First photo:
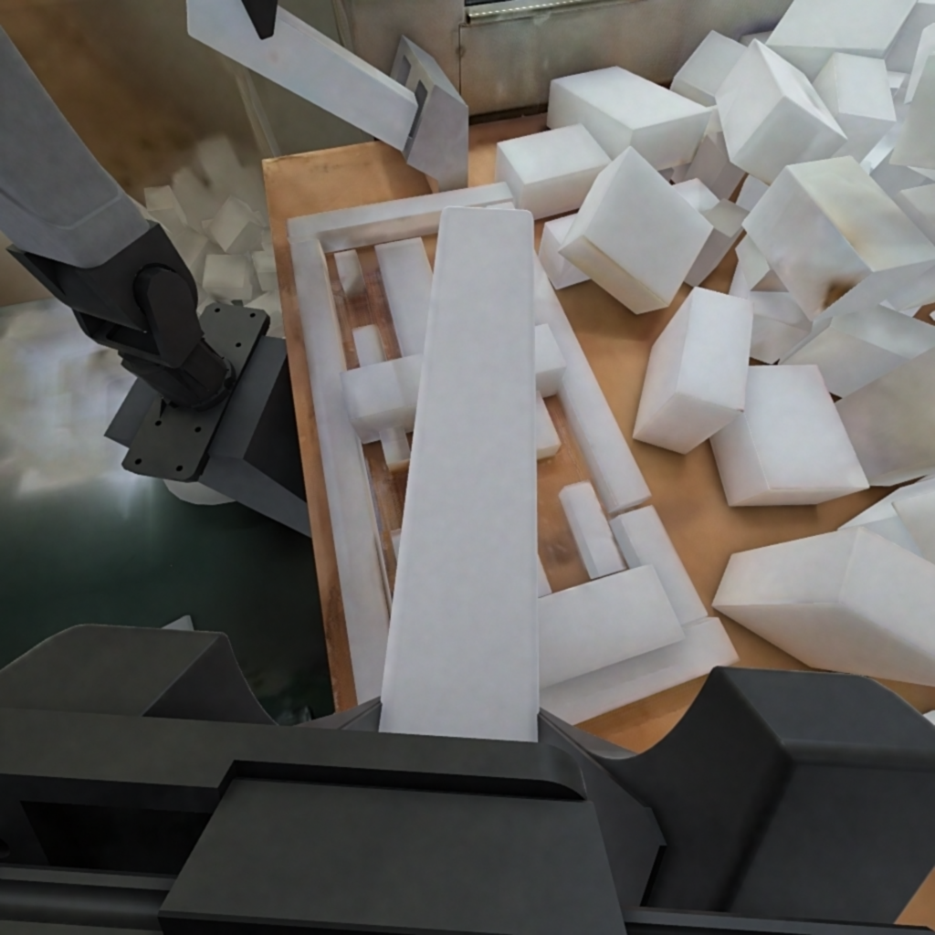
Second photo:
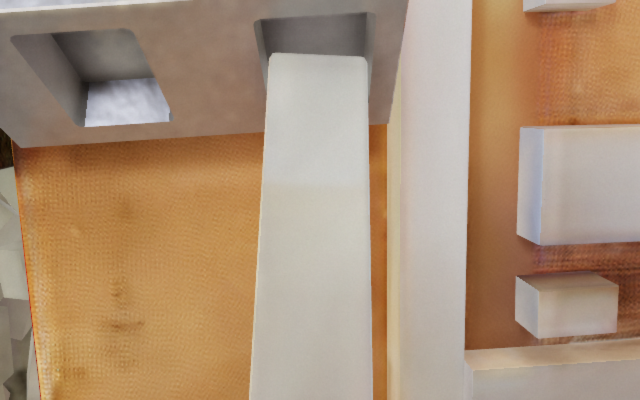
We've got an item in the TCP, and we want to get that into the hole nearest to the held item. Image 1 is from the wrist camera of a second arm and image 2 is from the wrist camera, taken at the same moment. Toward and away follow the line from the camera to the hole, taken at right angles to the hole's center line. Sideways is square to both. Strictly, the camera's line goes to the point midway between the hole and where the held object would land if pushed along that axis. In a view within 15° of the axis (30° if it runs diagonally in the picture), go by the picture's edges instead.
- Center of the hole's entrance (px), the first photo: [414, 113]
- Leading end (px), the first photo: [408, 123]
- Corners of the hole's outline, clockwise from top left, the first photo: [419, 78], [428, 92], [408, 147], [401, 132]
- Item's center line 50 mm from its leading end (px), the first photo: [363, 96]
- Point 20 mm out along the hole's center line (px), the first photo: [397, 103]
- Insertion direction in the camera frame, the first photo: [0.81, 0.00, 0.59]
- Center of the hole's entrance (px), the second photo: [317, 69]
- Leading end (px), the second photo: [315, 92]
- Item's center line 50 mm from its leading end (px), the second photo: [312, 235]
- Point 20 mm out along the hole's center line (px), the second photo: [321, 123]
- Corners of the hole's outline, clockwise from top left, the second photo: [252, 19], [377, 11], [368, 108], [270, 114]
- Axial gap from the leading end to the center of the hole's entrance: 0.2 cm
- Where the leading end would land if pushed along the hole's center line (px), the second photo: [315, 88]
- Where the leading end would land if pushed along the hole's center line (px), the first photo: [410, 124]
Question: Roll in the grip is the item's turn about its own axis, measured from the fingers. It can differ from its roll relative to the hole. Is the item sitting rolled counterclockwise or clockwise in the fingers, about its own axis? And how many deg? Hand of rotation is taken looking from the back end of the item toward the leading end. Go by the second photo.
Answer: Clockwise, 1 deg
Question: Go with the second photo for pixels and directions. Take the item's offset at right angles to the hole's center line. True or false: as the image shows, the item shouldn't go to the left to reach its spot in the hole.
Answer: True
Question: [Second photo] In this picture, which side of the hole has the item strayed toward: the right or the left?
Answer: It has strayed toward the left.
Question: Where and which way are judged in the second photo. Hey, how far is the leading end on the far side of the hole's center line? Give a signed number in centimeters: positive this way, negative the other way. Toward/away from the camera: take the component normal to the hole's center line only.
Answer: +1.0
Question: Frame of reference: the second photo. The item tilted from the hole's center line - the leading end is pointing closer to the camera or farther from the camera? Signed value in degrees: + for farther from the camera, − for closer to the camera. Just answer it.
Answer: -1
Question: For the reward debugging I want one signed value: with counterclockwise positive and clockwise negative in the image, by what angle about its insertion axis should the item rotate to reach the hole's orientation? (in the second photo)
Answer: 5°
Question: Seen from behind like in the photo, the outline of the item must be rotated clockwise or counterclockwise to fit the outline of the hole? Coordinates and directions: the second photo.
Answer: counterclockwise
